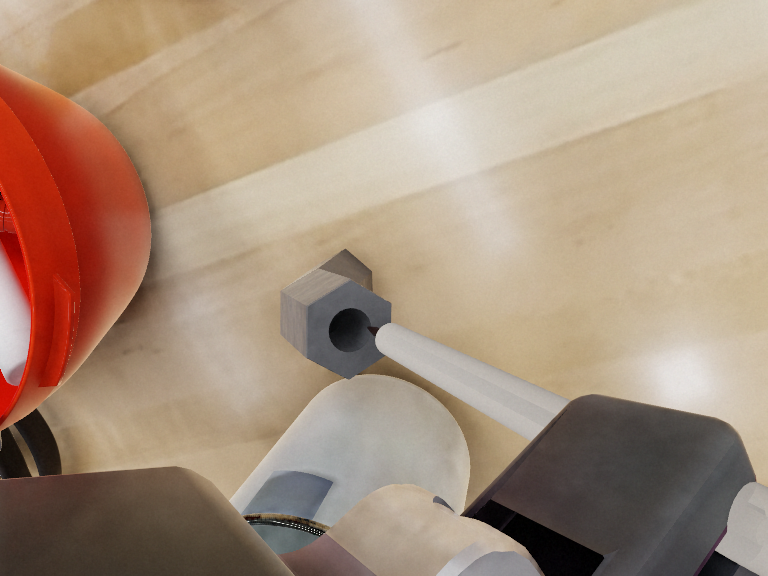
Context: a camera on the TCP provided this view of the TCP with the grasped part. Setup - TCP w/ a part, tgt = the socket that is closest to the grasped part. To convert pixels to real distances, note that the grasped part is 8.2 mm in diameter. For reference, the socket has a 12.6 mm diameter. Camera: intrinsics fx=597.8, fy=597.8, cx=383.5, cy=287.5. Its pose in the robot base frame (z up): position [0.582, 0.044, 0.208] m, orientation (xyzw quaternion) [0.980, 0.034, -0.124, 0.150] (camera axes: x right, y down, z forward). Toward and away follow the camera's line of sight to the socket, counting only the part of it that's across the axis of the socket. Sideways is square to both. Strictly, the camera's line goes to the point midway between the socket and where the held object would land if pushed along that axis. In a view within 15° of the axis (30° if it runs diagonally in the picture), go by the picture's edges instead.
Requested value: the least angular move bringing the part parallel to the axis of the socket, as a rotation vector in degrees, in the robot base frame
[0, 0, 0]
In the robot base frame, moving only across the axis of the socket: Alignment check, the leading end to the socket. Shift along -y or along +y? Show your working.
Move toward the bottom of the picture ≈ 3.0 mm, along [-0.36, -0.82, 0.44]
Move to the far side ≈ -2.2 mm, along [0.73, -0.54, -0.41]
y: 3.0 × -0.82 + -2.2 × -0.54 = -1.3 mm
=> -y
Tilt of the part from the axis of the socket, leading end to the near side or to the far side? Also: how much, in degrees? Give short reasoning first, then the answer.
Leading end at (368, 327)
50 mm back along its center line: (456, 372)
If it were straight, that would be at (455, 373)
The difference has a component of 0.2 px to the far side
At about 4.4 px/mm, that's 0.2 / 4.4 = 0.0 mm
Its rear end leans asin(0.0 / 50) = 0° that way
=> 0 deg
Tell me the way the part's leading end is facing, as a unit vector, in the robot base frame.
[-0.58, -0.18, -0.79]
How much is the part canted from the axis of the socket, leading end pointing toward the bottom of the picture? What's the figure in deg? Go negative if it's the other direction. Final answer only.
0
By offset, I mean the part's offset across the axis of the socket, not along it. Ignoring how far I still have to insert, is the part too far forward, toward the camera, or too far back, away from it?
It's too far back.
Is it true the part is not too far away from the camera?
No
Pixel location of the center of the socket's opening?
(350, 330)
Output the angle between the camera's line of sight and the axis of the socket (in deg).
21
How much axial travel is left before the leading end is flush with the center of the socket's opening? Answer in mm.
5.5 mm
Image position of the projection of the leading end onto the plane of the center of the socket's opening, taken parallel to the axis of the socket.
(361, 324)
